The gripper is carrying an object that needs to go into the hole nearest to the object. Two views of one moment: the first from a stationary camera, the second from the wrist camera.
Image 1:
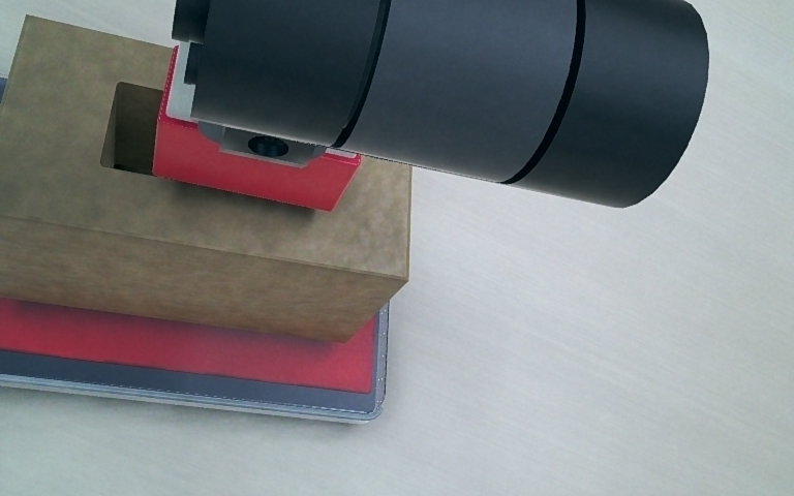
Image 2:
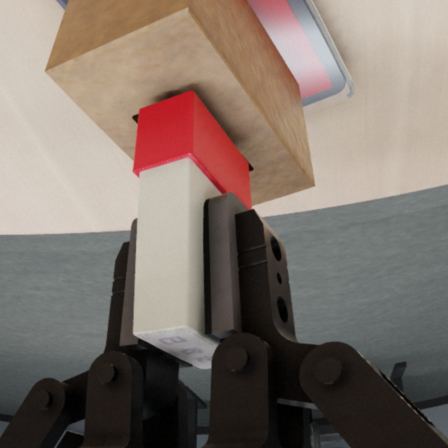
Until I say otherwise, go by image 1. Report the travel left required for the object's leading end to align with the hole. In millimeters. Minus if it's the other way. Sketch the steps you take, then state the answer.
Leading end at (250, 159), hole at (208, 142)
Gap along the axis ≈ 5.8 mm
Pushed straight in, it lands at (246, 171)
Its miss has a component of 44.3 px right
Scale that way ≈ 4.66 px/mm
Offset = 44.3 / 4.66 = 9.5 mm
So: 9.5
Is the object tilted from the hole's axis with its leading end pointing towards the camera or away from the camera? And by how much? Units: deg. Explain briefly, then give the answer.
Leading end at (250, 159)
10 mm back along its center line: (258, 136)
If it were straight, that would be at (259, 135)
The difference has a component of 0.4 px towards the camera
At about 4.19 px/mm, that's 0.4 / 4.19 = 0.1 mm
Its back end leans asin(0.1 / 10) = 1° that way, so its leading end points away from the camera
So: 1° away
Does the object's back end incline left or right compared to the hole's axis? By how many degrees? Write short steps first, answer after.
Leading end at (250, 159)
10 mm back along its center line: (258, 136)
If it were straight, that would be at (259, 135)
The difference has a component of 0.6 px left
At about 5.02 px/mm, that's 0.6 / 5.02 = 0.1 mm
Its back end leans asin(0.1 / 10) = 1° that way, so its leading end points right
So: 1° left
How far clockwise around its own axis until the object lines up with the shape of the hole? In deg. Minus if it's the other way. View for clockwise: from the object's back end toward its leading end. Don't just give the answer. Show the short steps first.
Across its leading end, its midline runs from (159, 139) to (336, 177)
Matched to the hole, that would run from (159, 141) to (336, 175)
So it's rolled about 2° clockwise
So: -2
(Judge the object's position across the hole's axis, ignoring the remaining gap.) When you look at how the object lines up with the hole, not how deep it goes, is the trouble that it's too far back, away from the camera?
No
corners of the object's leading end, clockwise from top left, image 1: (167, 104), (340, 144), (332, 213), (151, 175)
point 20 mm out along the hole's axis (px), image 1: (221, 92)
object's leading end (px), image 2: (196, 138)
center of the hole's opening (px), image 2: (196, 145)
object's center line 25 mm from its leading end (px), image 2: (196, 209)
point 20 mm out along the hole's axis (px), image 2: (194, 197)
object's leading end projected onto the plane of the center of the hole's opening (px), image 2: (197, 123)
